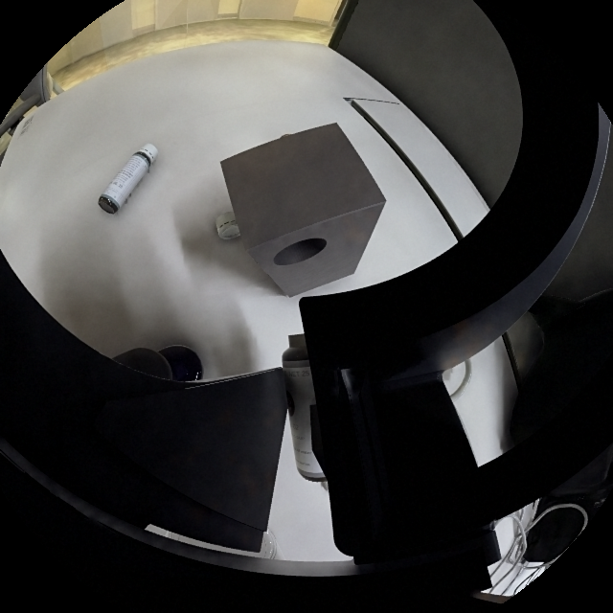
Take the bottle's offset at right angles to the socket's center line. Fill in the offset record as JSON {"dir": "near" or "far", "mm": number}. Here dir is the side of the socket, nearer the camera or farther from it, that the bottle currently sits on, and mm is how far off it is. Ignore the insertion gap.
{"dir": "far", "mm": 8}
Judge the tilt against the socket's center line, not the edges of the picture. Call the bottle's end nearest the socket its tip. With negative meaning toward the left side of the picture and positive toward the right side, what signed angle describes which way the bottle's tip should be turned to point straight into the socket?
-14°
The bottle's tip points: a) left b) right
b
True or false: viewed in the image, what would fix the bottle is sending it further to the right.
True
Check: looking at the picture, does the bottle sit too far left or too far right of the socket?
Too far left
